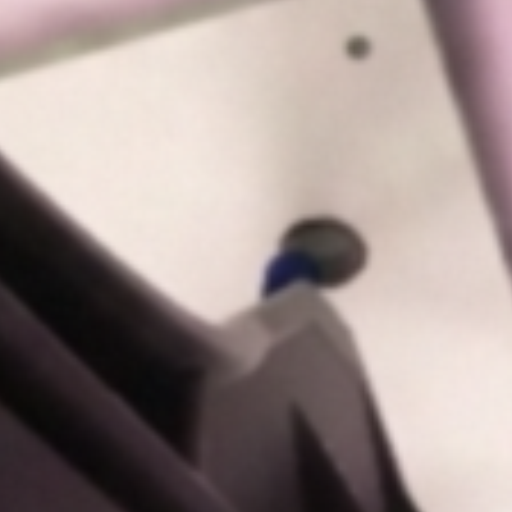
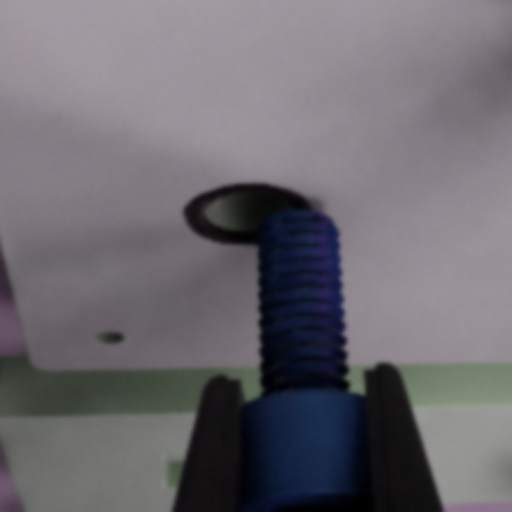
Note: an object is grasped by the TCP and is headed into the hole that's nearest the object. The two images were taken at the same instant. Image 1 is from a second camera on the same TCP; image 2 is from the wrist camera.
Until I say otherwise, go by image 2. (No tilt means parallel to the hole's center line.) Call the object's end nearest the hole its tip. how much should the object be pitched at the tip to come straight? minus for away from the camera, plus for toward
-3°

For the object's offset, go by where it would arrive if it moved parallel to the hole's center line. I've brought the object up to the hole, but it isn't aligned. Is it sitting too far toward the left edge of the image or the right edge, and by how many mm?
The right edge, 4.8 mm

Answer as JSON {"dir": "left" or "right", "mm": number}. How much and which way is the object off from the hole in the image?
{"dir": "right", "mm": 4.8}
